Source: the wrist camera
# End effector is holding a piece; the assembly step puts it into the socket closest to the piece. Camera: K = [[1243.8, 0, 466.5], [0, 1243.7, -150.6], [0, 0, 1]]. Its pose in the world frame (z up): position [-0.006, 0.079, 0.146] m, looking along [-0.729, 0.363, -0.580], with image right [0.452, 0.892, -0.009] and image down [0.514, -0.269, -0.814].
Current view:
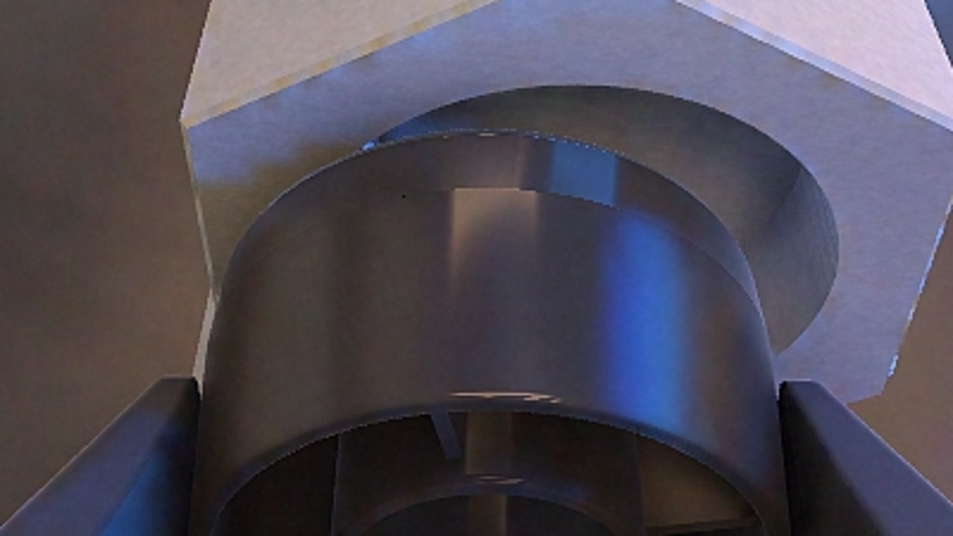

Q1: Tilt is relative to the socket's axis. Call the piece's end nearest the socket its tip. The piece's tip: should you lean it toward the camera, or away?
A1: toward
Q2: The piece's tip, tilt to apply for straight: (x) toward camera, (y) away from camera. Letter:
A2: x
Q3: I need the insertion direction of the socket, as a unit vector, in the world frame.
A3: [-0.89, 0.46, 0.00]
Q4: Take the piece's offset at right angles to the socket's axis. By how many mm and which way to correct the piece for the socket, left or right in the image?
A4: 7.2 mm right
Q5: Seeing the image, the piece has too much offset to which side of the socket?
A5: The left
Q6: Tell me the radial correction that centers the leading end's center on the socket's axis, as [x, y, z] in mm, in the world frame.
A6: [3.3, 6.4, 0.2]
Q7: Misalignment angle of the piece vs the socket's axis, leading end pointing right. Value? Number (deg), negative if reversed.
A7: 0
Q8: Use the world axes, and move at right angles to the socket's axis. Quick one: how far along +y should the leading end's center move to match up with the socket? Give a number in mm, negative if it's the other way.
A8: 6.4
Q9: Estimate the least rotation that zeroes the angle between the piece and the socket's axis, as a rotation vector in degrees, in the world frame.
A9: [1, 3, 0]
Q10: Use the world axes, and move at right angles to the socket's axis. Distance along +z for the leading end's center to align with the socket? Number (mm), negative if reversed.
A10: 0.2
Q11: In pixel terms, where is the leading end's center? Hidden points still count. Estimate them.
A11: (487, 315)
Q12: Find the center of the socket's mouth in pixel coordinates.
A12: (566, 273)
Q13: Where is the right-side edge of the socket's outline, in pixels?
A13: (837, 269)
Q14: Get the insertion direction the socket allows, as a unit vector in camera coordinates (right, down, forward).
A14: [0.01, -0.58, 0.81]
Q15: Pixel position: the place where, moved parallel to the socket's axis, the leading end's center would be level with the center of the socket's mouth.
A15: (487, 274)
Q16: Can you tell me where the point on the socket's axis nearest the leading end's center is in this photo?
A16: (568, 314)
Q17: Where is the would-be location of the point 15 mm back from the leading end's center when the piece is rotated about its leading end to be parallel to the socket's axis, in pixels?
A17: (487, 483)
